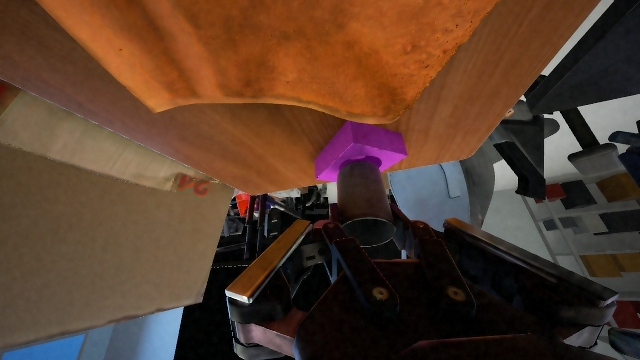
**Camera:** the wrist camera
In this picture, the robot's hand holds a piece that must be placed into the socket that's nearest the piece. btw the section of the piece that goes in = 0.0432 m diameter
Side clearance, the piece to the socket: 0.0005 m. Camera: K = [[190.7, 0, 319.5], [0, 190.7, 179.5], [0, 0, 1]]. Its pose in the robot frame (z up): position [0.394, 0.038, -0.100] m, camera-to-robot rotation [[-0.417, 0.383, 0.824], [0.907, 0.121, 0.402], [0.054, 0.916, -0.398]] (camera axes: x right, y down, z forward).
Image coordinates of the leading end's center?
x=358, y=177
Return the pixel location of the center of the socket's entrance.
x=360, y=166
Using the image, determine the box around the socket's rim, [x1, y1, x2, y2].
[338, 155, 381, 175]
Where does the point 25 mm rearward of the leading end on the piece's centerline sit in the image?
x=361, y=196
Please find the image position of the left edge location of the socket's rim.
x=339, y=169
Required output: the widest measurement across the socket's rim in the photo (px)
43
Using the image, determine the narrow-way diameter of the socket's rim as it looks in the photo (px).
19
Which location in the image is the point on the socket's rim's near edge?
x=358, y=156
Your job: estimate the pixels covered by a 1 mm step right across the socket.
1.0
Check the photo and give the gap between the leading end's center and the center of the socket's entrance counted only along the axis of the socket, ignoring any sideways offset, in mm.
14.3
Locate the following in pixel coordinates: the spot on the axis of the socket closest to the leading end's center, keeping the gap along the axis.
x=361, y=178
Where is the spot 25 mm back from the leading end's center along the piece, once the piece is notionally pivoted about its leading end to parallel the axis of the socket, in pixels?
x=362, y=201
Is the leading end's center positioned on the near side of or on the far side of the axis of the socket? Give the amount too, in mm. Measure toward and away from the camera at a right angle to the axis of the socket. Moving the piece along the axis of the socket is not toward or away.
Can't tell exactly from this view: probably between 8.0 mm to the near side and 3.0 mm to the far side. I'd look again from closer, or from another side.
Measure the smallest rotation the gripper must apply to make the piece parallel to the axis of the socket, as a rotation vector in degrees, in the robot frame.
[-14, 17, 0]
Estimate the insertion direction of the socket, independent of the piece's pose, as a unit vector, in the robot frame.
[0.00, 0.00, -1.00]
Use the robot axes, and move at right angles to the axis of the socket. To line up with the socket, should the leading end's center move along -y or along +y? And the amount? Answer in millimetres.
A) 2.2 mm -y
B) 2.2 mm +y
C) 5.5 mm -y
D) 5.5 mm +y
D
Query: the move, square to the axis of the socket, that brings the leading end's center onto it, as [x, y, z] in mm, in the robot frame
[2.0, 5.5, 0.0]
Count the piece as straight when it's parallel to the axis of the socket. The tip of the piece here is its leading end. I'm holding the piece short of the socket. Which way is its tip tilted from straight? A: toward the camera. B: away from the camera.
B
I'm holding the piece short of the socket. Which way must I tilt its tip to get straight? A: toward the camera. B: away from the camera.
A
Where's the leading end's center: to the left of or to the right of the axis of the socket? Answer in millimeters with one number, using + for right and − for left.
-3.0
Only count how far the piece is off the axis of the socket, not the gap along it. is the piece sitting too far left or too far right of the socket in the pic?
too far left
